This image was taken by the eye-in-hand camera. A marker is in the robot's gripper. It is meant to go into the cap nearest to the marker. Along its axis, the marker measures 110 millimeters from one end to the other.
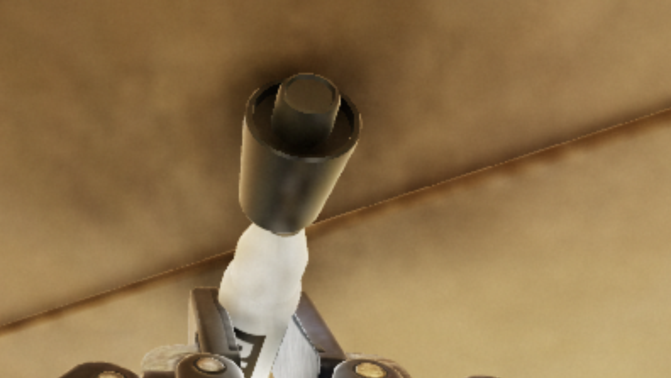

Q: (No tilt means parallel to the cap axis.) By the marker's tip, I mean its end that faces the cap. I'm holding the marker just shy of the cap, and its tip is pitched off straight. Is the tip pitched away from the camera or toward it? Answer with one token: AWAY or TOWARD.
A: AWAY
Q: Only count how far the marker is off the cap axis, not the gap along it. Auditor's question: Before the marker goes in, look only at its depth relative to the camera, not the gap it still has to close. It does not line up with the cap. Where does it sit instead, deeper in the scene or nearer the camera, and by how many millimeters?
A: Nearer the camera, 2 mm
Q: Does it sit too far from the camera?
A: No.
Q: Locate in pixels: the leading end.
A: [282, 220]
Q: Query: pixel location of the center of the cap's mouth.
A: [279, 200]
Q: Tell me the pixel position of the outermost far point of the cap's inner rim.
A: [287, 172]
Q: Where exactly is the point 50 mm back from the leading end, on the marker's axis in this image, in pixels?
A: [241, 349]
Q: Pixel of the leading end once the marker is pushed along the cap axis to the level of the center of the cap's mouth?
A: [285, 209]
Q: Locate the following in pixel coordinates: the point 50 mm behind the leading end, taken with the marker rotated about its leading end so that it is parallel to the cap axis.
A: [247, 337]
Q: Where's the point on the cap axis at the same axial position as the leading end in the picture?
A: [276, 211]
